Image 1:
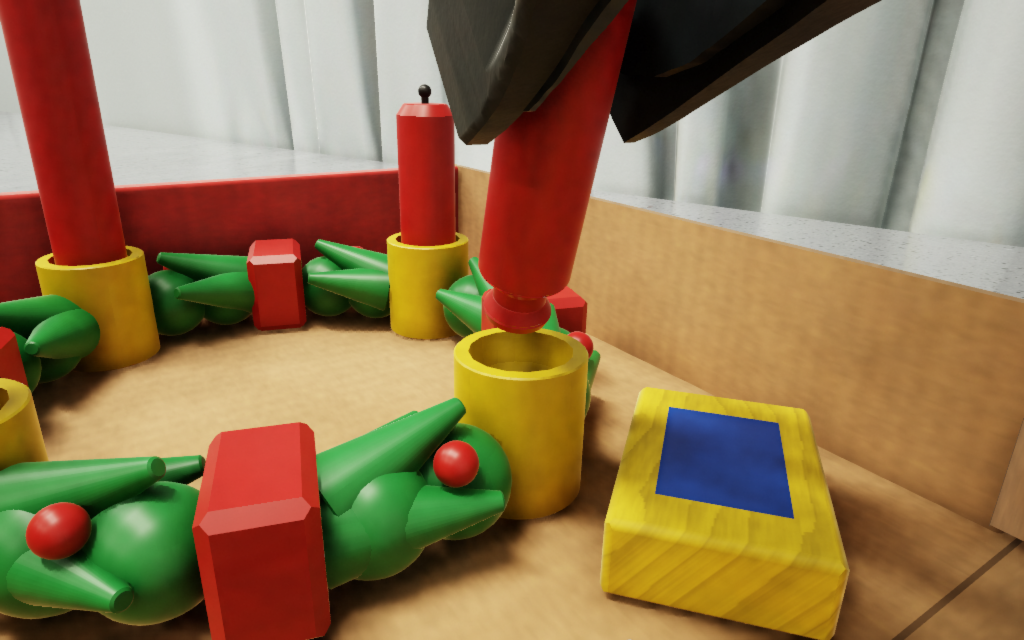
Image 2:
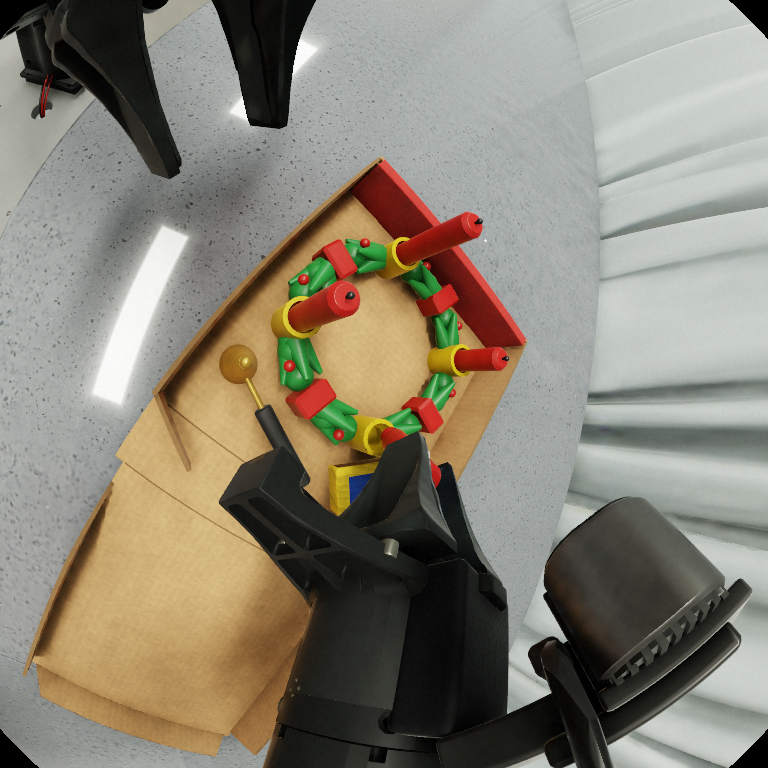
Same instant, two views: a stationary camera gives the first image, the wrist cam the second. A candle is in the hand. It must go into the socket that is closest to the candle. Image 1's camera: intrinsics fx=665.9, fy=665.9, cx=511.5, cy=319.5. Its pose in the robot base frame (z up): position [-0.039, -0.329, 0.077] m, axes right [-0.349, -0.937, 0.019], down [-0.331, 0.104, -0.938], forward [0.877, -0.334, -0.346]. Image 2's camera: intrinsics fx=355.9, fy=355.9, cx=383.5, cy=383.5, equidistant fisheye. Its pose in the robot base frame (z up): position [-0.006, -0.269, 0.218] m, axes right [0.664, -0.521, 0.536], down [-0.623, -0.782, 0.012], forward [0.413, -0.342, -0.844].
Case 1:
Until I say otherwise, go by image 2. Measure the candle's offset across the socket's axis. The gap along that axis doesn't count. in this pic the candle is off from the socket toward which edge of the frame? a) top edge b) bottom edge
a
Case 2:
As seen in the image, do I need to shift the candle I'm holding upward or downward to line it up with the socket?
downward
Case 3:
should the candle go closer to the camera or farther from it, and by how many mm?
closer to the camera, 2.5 mm
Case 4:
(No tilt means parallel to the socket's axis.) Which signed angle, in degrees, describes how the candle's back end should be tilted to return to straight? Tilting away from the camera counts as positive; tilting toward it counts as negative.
+11.4°
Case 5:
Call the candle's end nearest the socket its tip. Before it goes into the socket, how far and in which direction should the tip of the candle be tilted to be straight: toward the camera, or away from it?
11.4° toward the camera
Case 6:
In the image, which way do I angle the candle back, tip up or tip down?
Tip down
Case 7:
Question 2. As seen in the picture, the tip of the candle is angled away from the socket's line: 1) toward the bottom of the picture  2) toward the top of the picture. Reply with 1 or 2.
2
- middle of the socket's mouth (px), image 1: (521, 349)
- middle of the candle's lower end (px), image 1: (516, 314)
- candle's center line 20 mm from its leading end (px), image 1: (533, 219)
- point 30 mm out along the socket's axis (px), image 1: (525, 179)
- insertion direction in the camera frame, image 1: [-0.02, 0.94, 0.35]
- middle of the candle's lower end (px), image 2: (389, 435)
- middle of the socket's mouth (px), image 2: (380, 438)
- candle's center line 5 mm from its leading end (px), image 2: (392, 438)
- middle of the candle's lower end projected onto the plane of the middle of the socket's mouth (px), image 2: (384, 434)
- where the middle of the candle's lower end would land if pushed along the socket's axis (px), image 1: (515, 341)
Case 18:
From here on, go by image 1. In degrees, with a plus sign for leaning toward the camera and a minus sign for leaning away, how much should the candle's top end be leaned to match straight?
-18.4°
